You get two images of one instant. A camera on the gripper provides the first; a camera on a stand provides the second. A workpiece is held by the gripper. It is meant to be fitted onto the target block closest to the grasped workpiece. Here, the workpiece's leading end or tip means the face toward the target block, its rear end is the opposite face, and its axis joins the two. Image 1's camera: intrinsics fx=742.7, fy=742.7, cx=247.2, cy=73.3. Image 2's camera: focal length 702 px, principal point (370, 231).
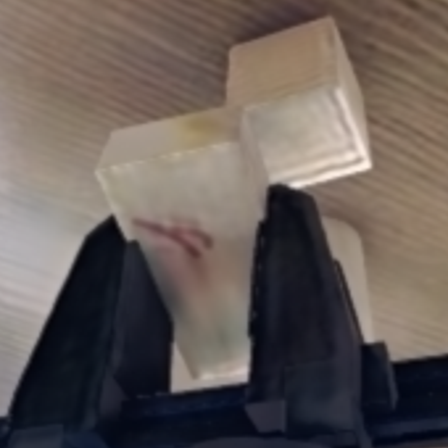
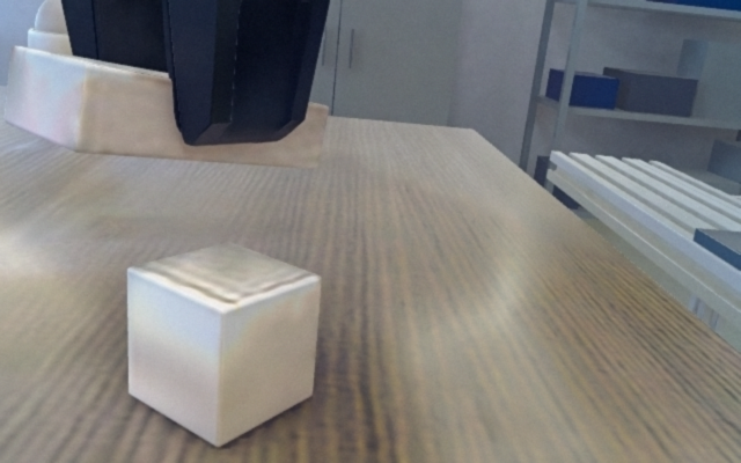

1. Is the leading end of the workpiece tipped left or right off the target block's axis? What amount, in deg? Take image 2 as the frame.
left, 7°

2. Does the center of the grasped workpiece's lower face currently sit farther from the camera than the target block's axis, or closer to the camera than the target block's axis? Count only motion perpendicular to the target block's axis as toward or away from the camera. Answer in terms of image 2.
farther

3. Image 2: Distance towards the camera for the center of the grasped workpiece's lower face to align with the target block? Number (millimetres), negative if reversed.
15.2

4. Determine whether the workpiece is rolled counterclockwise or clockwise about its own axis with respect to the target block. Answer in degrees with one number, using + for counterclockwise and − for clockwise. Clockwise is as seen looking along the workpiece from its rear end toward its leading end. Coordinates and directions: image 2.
-5

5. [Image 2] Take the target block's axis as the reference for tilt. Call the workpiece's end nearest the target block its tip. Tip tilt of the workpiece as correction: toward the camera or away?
As correction, the tip should be tilted 5° away from the camera.
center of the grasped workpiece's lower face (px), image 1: (219, 226)
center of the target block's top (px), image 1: (300, 143)
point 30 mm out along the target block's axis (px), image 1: (303, 240)
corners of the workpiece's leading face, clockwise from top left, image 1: (111, 129), (243, 100), (315, 312), (200, 330)
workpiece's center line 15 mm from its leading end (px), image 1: (212, 274)
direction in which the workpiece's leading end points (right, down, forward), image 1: [0.07, -0.47, 0.88]
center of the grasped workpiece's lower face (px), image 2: (175, 148)
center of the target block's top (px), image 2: (227, 271)
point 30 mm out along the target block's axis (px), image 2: (233, 126)
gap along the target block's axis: 21.9 mm
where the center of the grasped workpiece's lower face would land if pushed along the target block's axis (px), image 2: (174, 245)
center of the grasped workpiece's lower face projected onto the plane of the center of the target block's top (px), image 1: (225, 158)
